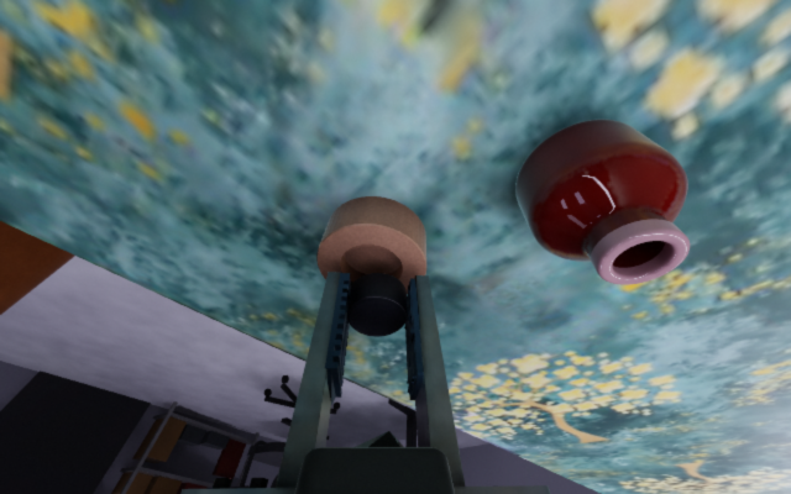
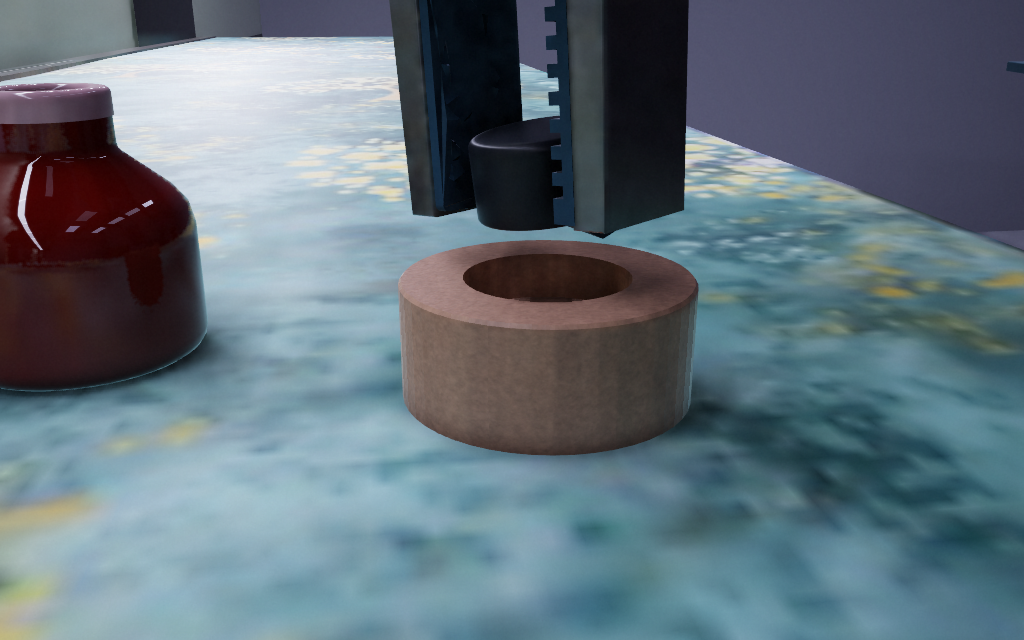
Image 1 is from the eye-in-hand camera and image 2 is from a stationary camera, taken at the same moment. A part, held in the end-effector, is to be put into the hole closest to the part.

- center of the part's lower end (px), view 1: (377, 294)
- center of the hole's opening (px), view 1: (371, 267)
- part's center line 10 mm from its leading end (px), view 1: (377, 311)
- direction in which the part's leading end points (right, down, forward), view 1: [-0.03, -0.57, 0.82]
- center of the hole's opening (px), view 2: (547, 275)
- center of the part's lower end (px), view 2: (551, 208)
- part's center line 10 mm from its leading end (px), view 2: (543, 152)
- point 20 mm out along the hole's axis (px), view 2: (548, 159)
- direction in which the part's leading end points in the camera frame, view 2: [0.15, 0.92, 0.37]
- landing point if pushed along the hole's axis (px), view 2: (550, 264)
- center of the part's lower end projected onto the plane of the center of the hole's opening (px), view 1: (380, 277)

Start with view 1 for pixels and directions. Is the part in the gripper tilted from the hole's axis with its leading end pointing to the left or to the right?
left

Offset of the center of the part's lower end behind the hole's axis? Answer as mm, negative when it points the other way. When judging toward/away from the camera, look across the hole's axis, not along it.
6

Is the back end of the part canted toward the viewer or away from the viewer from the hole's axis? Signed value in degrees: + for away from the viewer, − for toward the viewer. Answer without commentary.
-8.1

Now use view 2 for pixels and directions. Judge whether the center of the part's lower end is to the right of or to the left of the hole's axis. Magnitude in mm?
0 mm

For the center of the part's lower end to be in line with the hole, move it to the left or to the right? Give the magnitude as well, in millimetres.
0 mm
